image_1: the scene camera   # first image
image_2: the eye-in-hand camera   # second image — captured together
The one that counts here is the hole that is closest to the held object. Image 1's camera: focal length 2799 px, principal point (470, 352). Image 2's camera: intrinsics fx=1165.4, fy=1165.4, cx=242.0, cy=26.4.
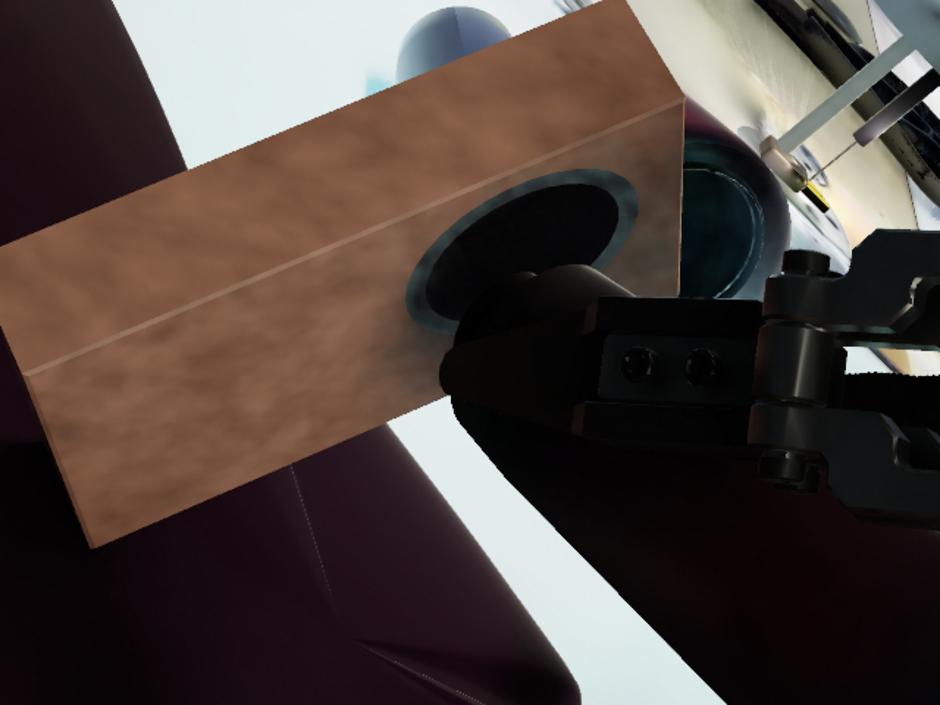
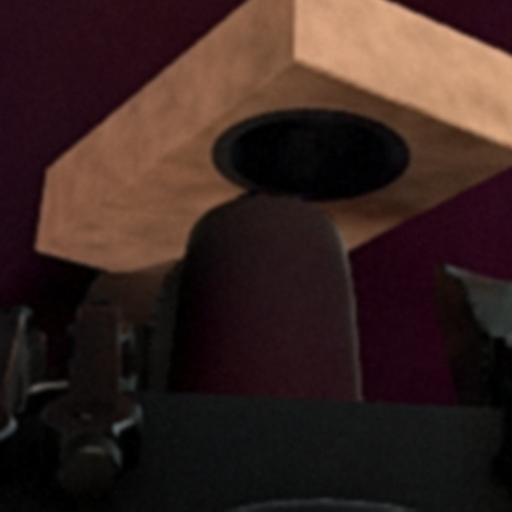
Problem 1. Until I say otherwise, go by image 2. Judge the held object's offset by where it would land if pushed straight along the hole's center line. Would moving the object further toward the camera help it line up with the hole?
Yes
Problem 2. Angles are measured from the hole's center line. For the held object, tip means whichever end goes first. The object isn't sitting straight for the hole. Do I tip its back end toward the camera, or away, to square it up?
Away
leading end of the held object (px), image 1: (496, 318)
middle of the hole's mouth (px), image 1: (523, 254)
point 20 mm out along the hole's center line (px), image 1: (577, 351)
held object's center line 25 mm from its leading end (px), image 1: (598, 410)
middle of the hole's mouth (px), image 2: (310, 158)
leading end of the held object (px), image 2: (267, 217)
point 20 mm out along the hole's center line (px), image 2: (309, 248)
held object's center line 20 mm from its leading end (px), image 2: (264, 294)
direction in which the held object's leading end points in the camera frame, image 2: [0.04, -0.62, 0.79]
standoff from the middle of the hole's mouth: 11 mm
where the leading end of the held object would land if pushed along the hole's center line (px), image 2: (269, 170)
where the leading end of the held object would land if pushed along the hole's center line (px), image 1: (467, 265)
